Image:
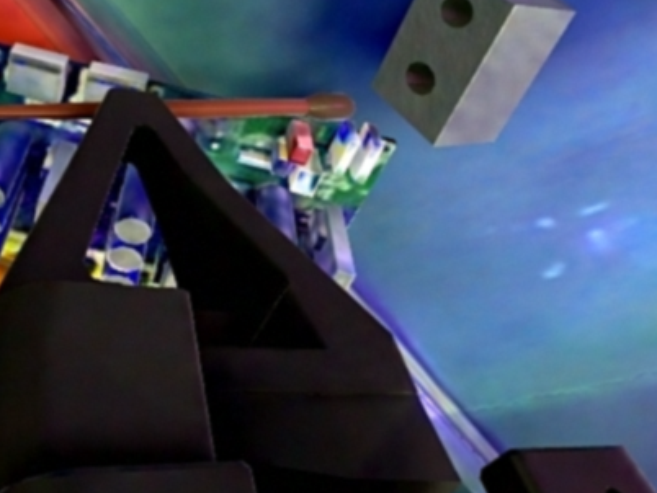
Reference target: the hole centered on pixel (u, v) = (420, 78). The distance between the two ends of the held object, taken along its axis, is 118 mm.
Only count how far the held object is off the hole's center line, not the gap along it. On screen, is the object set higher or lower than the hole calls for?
lower
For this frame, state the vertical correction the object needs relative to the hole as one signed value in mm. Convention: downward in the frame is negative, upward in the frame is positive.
+9.2 mm
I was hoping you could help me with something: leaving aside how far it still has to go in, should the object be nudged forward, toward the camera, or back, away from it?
forward
